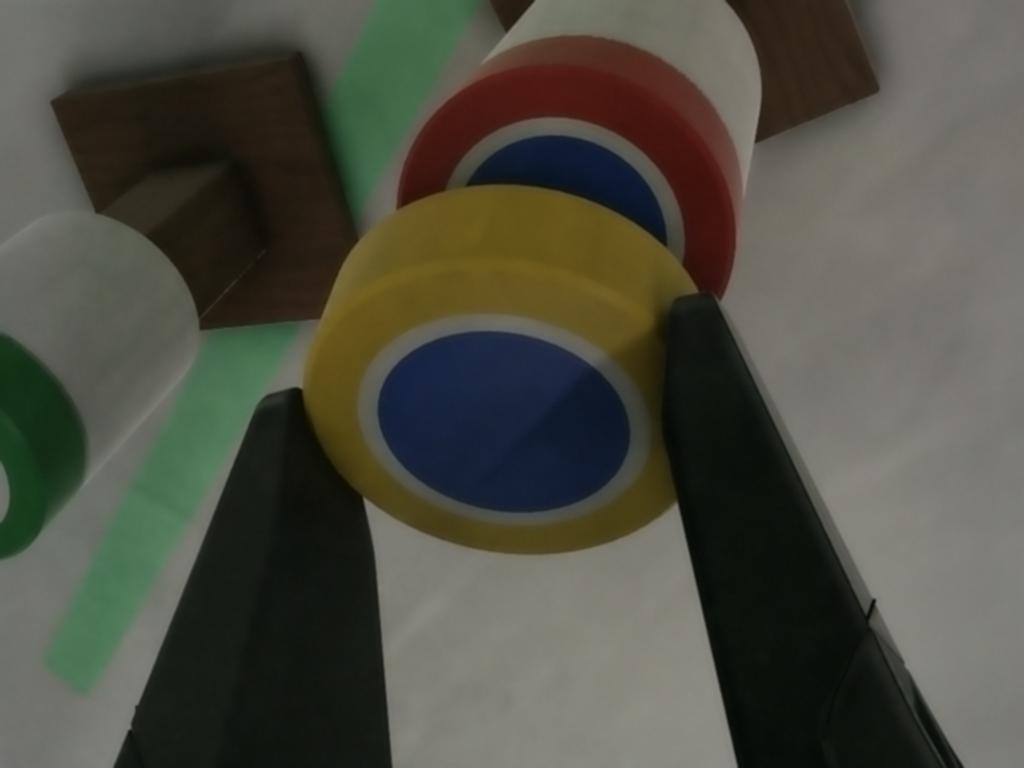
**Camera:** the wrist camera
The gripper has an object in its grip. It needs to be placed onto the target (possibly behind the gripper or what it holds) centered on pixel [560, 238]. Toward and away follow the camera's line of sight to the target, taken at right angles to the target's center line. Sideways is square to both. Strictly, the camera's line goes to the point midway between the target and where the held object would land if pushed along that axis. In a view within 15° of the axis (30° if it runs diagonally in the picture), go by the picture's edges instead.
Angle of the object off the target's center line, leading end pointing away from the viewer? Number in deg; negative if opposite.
-8.2
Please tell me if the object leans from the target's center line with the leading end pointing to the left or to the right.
left
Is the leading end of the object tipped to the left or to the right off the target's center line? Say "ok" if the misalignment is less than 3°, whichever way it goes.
left
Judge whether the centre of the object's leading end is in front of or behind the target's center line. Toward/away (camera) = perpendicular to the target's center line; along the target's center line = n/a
behind
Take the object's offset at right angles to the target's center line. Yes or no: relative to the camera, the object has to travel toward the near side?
Yes
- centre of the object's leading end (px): (519, 342)
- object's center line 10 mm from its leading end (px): (506, 407)
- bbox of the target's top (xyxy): [396, 69, 734, 385]
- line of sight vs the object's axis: 41.5°
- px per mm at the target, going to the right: 8.6
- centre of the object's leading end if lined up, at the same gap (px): (526, 308)
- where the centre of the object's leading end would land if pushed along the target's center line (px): (553, 269)
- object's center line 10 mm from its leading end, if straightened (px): (496, 391)
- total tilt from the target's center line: 12.4°
